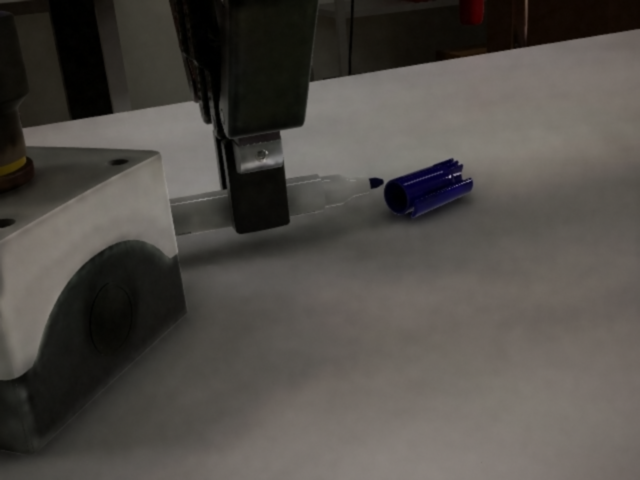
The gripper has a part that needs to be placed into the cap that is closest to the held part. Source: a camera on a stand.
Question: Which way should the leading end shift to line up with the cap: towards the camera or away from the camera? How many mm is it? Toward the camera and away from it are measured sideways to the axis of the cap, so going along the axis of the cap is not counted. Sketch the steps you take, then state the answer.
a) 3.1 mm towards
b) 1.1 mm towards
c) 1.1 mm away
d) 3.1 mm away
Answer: Leading end at [383, 181], cap at [396, 197]
Gap along the axis ≈ 6.1 mm
Pushed straight in, it lands at [394, 177]
Its miss has a component of 5.0 px towards the camera
Scale that way ≈ 1.59 px/mm
Offset = 5.0 / 1.59 = 3.1 mm
Answer: d

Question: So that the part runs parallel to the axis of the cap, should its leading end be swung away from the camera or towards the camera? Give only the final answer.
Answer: away

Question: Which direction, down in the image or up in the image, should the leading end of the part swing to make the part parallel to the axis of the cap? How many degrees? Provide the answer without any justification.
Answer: up, 9 deg

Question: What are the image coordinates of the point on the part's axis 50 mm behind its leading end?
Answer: [268, 201]

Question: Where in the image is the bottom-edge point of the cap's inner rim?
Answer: [401, 212]

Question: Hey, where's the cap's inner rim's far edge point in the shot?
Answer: [386, 200]

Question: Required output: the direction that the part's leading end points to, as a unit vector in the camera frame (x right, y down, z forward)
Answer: [0.94, -0.18, 0.28]

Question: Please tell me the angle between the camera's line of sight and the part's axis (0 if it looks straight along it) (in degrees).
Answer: 68 deg

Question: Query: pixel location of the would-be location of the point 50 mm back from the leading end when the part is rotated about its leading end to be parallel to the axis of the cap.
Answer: [289, 214]

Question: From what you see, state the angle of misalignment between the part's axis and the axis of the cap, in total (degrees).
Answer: 21 deg
